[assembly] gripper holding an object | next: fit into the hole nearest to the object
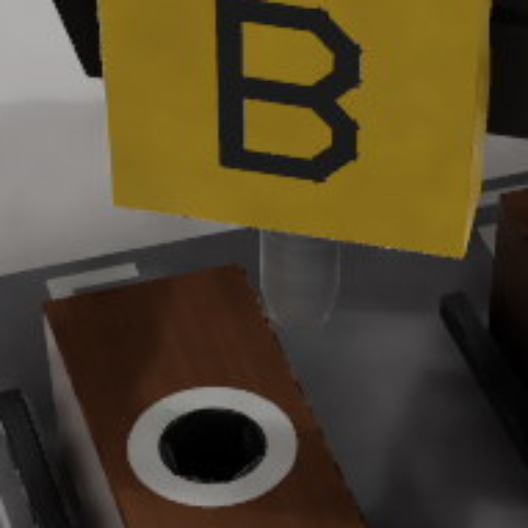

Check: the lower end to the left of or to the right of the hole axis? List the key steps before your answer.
Lower end at (299, 314), hole at (212, 444)
Gap along the axis ≈ 15.3 mm
Pushed straight in, it lands at (300, 450)
Its miss has a component of 87.3 px to the right
Scale that way ≈ 12.06 px/mm
Offset = 87.3 / 12.06 = 7.2 mm
Answer: right
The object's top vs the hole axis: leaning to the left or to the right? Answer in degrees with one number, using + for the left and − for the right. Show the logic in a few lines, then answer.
Lower end at (299, 314)
20 mm back along its center line: (301, 96)
If it were straight, that would be at (297, 104)
The difference has a component of 3.5 px to the right
At about 14.17 px/mm, that's 3.5 / 14.17 = 0.2 mm
Its top leans asin(0.2 / 20) = 1° that way, so its lower end points to the left
Answer: -1
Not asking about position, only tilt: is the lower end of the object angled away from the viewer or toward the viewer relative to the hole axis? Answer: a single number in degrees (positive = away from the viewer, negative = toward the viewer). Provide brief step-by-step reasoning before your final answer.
If it were straight, the object would be seen about 48° from end-on
It's seen about 51° from end-on
Its top leans 51 - 48 = 3° away from the viewer, so its lower end points toward the viewer
Answer: -3
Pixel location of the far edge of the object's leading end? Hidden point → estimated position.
(298, 294)
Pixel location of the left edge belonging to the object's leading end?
(265, 314)
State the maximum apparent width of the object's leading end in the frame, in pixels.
67
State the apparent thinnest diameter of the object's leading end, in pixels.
42
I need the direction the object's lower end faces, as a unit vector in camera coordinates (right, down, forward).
[-0.10, 0.71, 0.69]
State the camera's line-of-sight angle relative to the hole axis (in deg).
44
